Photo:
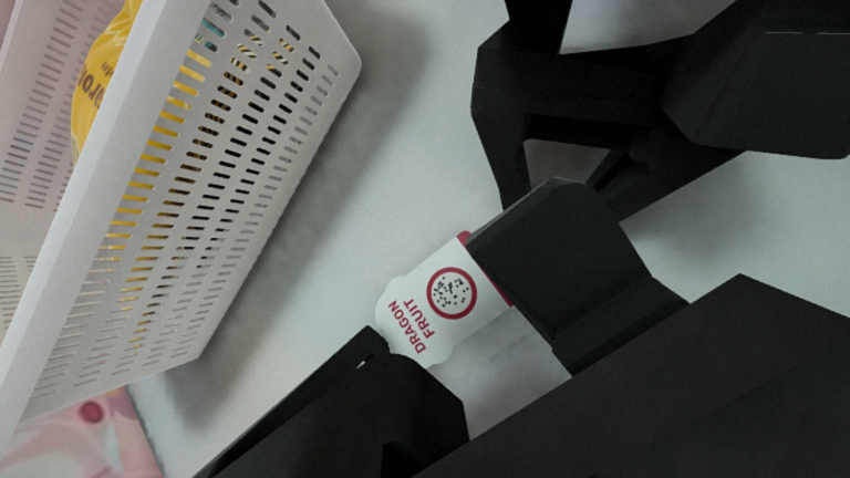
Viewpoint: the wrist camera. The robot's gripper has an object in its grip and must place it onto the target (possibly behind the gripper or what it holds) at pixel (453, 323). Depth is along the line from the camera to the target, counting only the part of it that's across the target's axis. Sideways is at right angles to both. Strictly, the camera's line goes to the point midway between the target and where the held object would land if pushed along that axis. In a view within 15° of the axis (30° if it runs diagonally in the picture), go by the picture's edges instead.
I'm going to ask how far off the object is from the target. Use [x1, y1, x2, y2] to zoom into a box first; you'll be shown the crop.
[300, 68, 710, 478]
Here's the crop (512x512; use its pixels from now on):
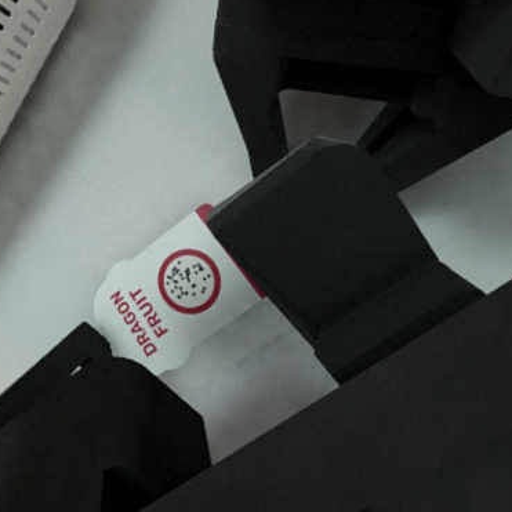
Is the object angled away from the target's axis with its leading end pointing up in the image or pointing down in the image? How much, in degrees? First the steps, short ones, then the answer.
Leading end at (170, 295)
10 mm back along its center line: (162, 299)
If it were straight, that would be at (159, 298)
The difference has a component of 2.6 px down in the image
At about 2.98 px/mm, that's 2.6 / 2.98 = 0.9 mm
Its tail end leans asin(0.9 / 10) = 5° that way, so its leading end points up in the image
Final answer: 5° up
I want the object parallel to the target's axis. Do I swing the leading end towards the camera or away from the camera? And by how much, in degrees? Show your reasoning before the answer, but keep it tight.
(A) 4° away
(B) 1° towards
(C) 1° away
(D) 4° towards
If it were straight, the object would be seen about 24° from end-on
It's seen about 20° from end-on
Its tail end leans 24 - 20 = 4° towards the camera, so its leading end points away from the camera
Final answer: D
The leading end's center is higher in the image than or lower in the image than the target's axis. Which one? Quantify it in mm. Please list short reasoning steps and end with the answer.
Leading end at (170, 295), target at (191, 319)
Gap along the axis ≈ 20.2 mm
Pushed straight on, it lands at (189, 290)
Its miss has a component of 27.2 px up in the image
Scale that way ≈ 2.47 px/mm
Offset = 27.2 / 2.47 = 11.0 mm
Final answer: 11.0 mm higher
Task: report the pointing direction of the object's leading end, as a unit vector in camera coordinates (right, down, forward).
[0.34, 0.07, 0.94]
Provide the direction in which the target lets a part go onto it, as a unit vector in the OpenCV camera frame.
[0.43, 0.12, 0.89]
